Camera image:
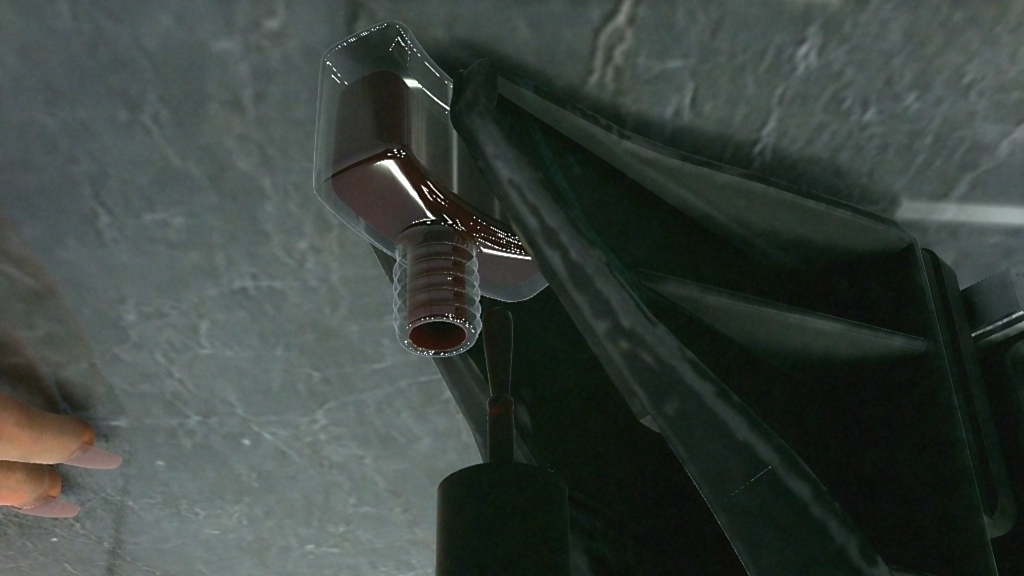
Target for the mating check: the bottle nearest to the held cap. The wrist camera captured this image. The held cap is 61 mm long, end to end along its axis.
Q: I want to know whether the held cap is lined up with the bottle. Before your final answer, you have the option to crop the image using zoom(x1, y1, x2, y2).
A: zoom(330, 210, 660, 540)
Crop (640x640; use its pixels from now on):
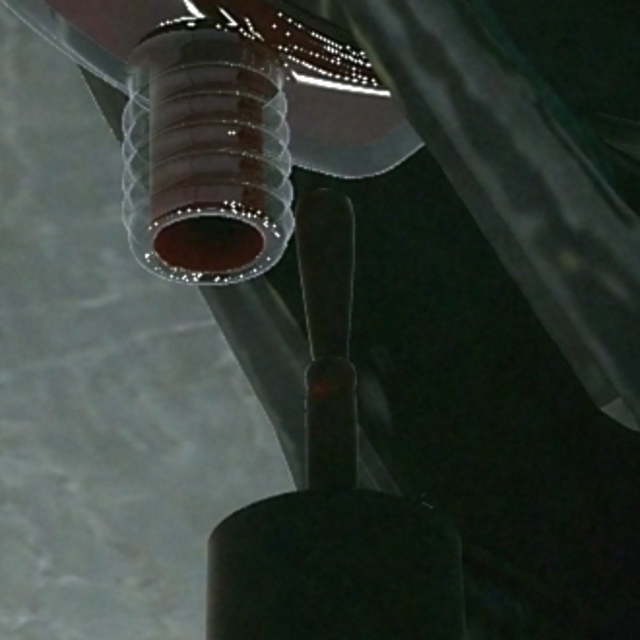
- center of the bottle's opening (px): [208, 245]
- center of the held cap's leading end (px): [324, 199]
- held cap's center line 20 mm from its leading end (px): [329, 470]
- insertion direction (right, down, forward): [-0.03, -0.83, 0.55]
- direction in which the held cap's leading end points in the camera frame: [-0.02, -0.81, 0.59]
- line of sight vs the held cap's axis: 55 degrees
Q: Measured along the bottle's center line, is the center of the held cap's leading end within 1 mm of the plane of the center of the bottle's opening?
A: yes
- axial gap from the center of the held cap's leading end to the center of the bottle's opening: 0.4 mm
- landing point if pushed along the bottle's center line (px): [324, 194]
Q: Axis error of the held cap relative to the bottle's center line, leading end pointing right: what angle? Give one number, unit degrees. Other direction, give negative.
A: 0
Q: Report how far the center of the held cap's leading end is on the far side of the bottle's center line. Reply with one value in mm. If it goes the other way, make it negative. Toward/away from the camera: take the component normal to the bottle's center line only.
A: -6.3
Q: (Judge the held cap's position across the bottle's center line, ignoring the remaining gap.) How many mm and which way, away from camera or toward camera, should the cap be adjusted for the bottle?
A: 6.3 mm away from the camera.
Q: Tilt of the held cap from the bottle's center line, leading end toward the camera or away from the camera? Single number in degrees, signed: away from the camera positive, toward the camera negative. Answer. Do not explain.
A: 2
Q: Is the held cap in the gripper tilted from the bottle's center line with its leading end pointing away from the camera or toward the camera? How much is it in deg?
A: 2 degrees away
